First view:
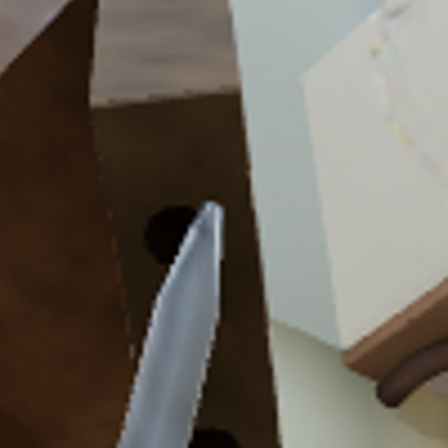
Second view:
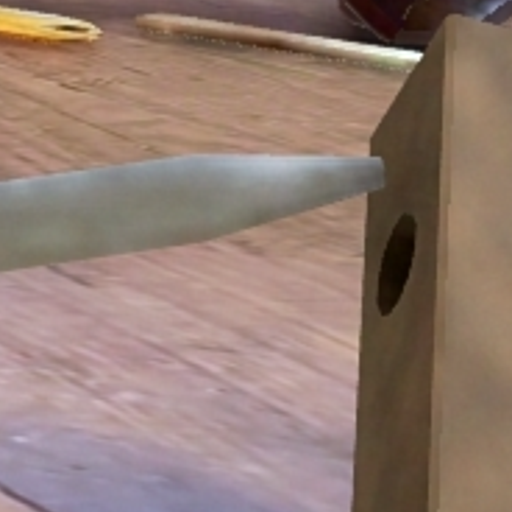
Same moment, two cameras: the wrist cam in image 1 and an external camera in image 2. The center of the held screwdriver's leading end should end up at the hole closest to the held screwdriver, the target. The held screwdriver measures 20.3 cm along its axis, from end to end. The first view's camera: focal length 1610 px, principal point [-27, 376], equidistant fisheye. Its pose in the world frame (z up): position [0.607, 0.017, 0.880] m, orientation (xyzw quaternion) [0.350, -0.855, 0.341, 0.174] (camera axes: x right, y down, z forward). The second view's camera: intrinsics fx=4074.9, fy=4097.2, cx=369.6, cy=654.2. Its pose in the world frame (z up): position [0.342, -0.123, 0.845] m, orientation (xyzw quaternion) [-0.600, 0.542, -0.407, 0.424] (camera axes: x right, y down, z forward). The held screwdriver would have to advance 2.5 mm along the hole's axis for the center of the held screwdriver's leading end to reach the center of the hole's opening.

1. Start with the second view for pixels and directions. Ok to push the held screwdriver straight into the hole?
Not yet. Swing the held screwdriver's tail end 22° toward the top of the picture, pivoting on its leading end. Move the held screwdriver 5.3 mm toward the bottom of the picture. Then guide it straight in.
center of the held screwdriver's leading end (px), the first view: [211, 209]
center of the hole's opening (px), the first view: [179, 237]
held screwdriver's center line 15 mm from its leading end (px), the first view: [178, 333]
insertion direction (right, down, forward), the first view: [0.10, -0.56, 0.82]
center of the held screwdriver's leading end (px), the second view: [381, 172]
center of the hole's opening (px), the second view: [396, 263]
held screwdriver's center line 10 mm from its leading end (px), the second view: [227, 193]
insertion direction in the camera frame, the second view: [0.93, 0.22, 0.29]
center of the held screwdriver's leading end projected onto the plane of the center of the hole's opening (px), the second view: [418, 182]
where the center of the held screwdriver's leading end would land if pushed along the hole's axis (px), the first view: [210, 196]
